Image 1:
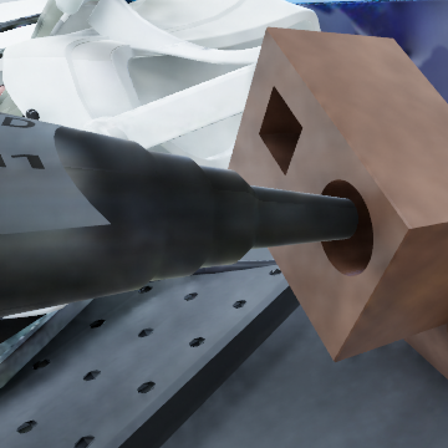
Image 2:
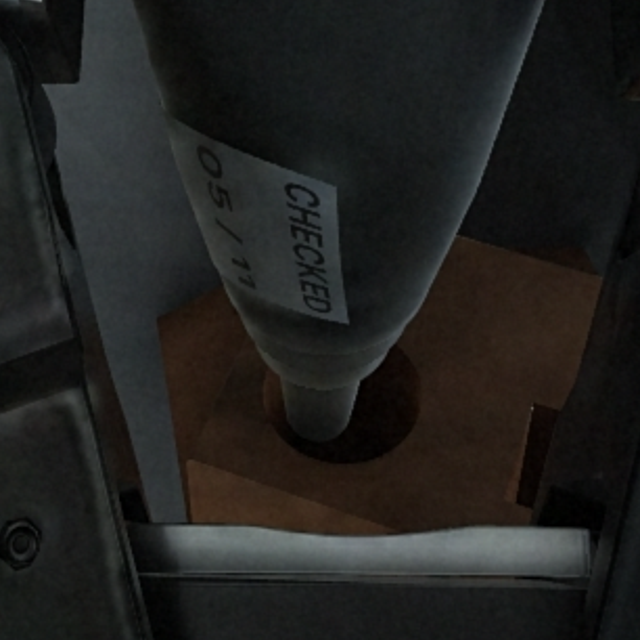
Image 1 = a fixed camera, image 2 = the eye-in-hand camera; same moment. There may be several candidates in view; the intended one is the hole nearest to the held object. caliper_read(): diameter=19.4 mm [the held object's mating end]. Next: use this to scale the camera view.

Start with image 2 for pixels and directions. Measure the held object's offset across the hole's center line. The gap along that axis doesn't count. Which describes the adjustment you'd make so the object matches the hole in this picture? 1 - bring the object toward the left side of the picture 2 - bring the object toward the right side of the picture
2

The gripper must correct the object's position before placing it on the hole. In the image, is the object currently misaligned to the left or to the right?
To the left

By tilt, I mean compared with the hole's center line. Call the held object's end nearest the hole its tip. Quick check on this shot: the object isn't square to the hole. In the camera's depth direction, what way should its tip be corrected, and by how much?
Toward the camera, 9°

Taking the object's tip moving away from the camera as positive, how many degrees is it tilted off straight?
9°

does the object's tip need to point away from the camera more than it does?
no

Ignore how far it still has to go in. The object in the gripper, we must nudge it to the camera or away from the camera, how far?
Away from the camera, 5.3 mm.

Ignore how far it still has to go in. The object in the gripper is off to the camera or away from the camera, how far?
To the camera, 5.3 mm.

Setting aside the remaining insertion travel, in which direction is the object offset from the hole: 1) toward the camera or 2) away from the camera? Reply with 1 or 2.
1
